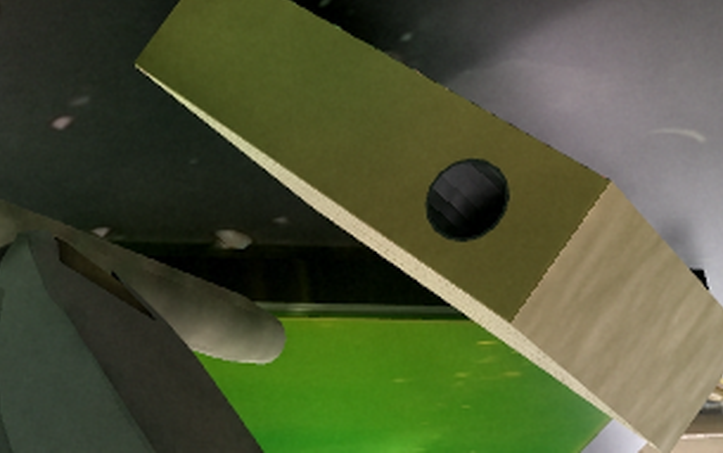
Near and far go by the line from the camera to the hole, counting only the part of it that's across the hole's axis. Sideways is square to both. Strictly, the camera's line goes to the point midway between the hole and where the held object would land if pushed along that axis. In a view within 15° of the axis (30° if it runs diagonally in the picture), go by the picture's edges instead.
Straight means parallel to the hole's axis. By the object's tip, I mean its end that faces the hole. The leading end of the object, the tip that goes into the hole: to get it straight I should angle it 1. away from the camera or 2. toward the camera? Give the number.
2
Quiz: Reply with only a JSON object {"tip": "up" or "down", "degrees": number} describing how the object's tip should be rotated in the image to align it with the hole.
{"tip": "down", "degrees": 6.0}
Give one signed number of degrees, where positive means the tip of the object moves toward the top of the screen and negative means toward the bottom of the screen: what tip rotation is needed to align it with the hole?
-6.0
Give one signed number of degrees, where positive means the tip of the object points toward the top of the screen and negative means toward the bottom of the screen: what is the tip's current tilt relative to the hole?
6.0
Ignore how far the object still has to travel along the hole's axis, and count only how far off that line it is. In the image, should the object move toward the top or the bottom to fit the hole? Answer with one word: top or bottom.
top
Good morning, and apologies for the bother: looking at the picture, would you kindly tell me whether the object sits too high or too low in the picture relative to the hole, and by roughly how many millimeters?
Too low, by 21.7 mm
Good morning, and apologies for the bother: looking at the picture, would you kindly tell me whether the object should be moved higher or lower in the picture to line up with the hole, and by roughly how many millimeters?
Higher, by 21.7 mm
